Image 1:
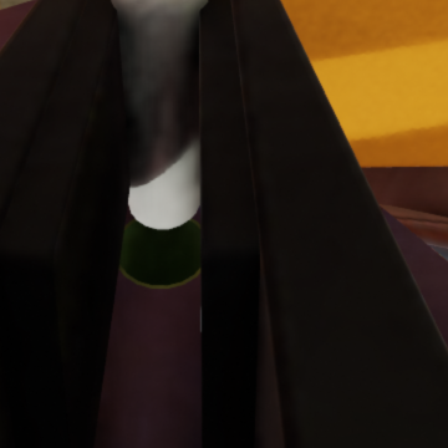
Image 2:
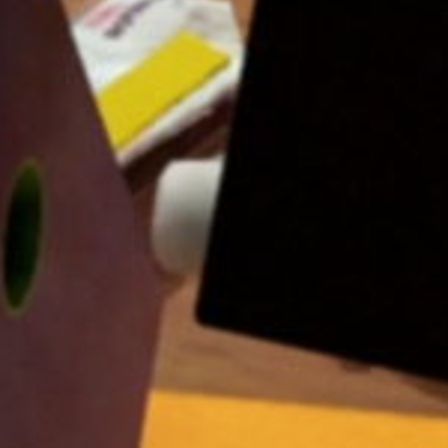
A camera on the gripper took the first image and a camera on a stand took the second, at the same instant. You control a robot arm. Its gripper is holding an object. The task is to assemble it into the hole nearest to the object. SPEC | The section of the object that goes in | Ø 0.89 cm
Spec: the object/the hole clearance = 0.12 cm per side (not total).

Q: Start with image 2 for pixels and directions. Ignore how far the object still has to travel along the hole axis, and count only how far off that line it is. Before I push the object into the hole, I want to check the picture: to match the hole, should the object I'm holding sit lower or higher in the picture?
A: lower
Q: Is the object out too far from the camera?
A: No
